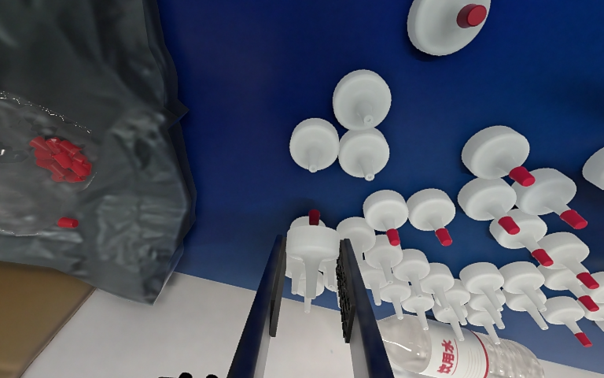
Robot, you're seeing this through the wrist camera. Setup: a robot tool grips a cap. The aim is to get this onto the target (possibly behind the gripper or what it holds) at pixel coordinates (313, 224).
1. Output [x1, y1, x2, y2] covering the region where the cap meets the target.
[240, 200, 360, 320]
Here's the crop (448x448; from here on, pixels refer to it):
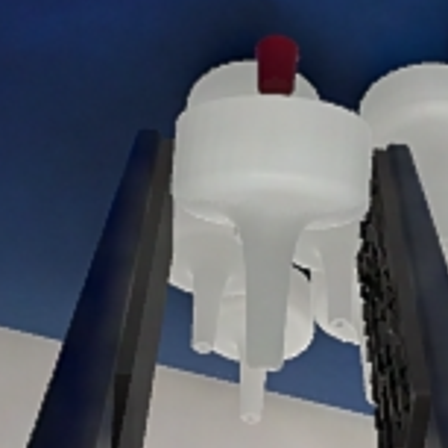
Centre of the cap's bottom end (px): (273, 128)
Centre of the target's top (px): (275, 89)
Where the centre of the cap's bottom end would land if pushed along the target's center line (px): (275, 89)
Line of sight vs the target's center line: 44 degrees
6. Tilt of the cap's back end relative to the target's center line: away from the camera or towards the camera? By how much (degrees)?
25 degrees away
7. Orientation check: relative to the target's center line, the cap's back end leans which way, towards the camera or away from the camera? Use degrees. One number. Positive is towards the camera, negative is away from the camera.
-25
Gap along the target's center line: 9.6 mm
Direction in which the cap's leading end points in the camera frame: [0.06, -0.87, 0.48]
